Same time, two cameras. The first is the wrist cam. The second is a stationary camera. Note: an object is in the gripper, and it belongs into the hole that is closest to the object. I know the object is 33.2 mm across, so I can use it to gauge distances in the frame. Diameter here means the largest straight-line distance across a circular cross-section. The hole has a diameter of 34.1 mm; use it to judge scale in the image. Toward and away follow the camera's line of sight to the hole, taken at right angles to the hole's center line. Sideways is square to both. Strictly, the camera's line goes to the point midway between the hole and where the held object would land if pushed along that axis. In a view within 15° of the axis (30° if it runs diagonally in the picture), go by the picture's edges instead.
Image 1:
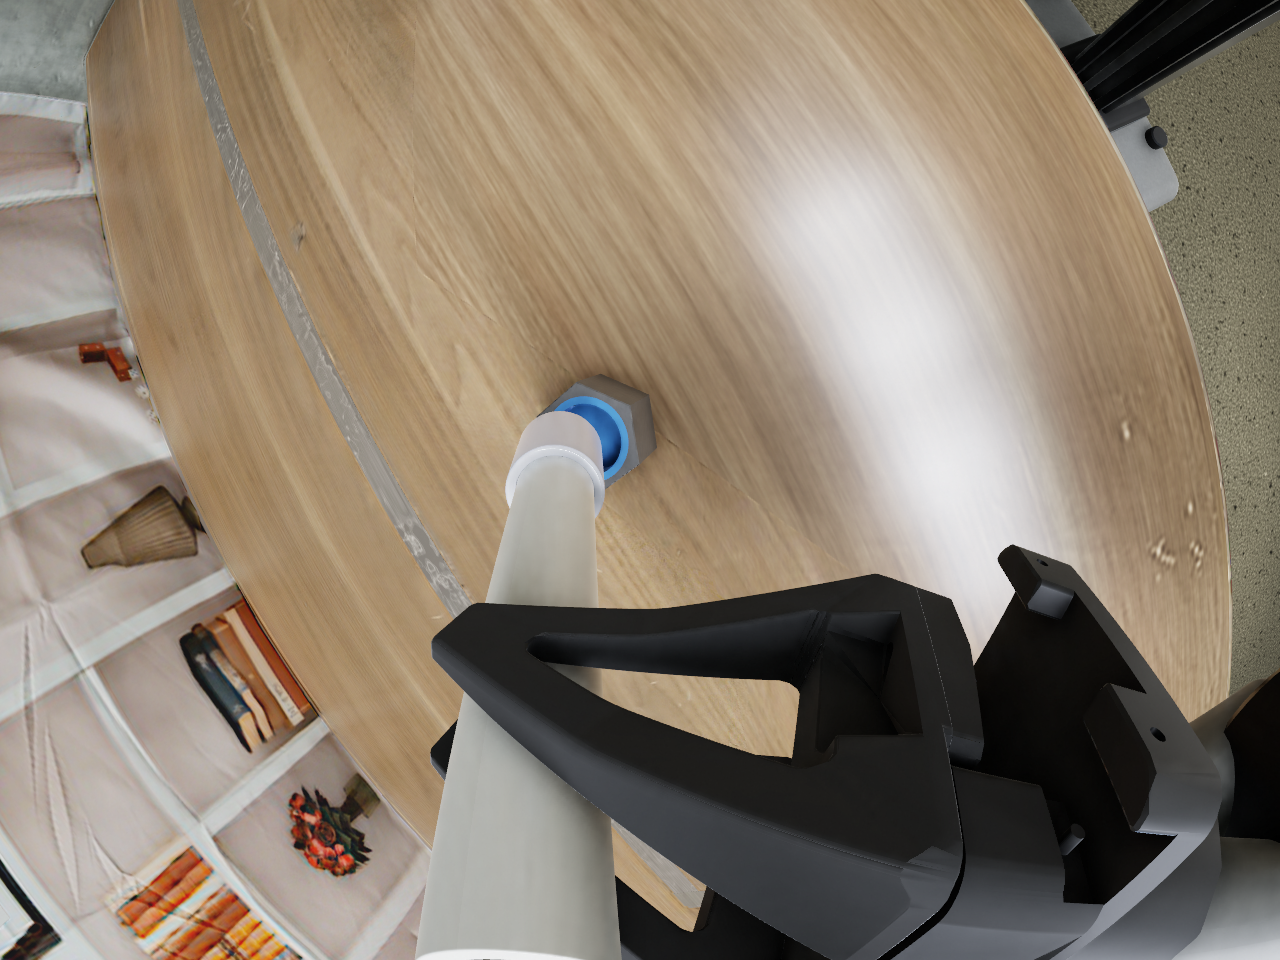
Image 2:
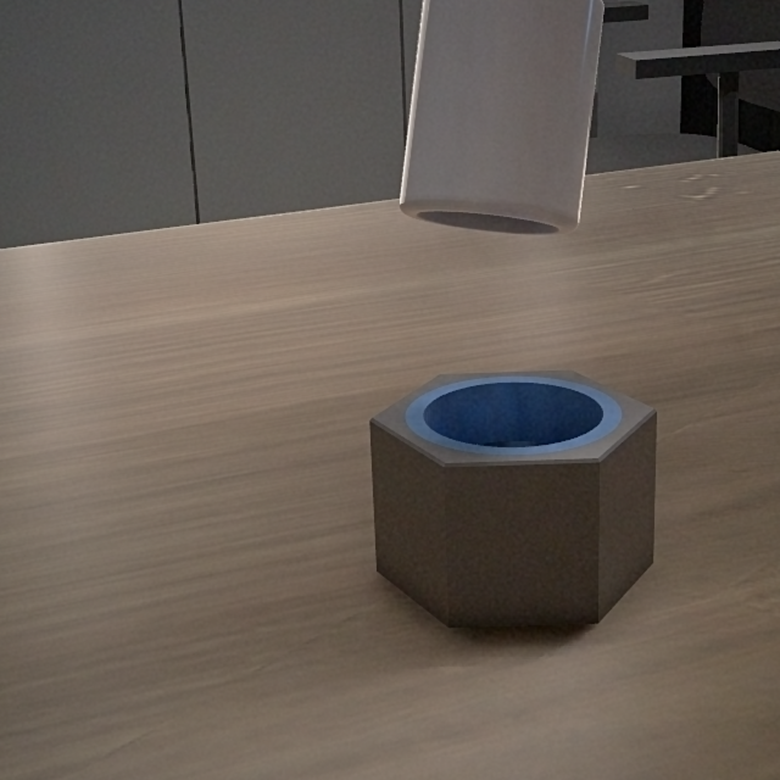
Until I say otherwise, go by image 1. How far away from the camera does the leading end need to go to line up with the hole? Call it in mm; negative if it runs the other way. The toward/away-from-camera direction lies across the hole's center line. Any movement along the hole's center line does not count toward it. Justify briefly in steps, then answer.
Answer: Image 1: leading end at [560, 450], hole at [586, 440]
Image 2: leading end at [487, 223], hole at [512, 413]
Let g be the gap along the axis, d the offset away from image 1's camera, and s the offset downward in image 1
s ≈ -2.2 mm
In image 1 it looks 10.9 mm out along the axis: 0.43 g + 0.9 d + 0.01 s = 10.9
In image 2 it looks 35.0 mm out along the axis: 0.93 g - 0.32 d + 0.16 s = 35.0
Solving: g = 36.2 mm, d = -5.2 mm
Final answer: 5.2
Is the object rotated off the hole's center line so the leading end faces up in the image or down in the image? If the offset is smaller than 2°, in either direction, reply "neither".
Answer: Up
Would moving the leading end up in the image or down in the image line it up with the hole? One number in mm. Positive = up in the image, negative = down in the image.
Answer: -2.2
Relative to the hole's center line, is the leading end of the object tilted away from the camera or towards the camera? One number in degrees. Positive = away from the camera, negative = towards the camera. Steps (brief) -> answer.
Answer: Leading end at [560, 450]
50 mm back along its center line: [553, 503]
If it were straight, that would be at [497, 487]
The difference has a component of 33.2 px towards the camera
At about 2.6 px/mm, that's 33.2 / 2.6 = 12.8 mm
Its back end leans asin(12.8 / 50) = 15° that way, so its leading end points away from the camera
Final answer: 15
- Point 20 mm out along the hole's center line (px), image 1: [569, 450]
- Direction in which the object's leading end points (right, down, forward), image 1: [-0.09, -0.39, 0.92]
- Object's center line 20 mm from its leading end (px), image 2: [500, 115]
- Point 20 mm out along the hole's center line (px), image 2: [511, 312]
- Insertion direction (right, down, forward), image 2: [0.04, 0.94, 0.35]
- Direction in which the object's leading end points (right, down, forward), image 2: [-0.11, 0.99, 0.00]
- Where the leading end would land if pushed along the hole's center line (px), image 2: [490, 406]
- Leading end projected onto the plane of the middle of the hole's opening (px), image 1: [592, 431]
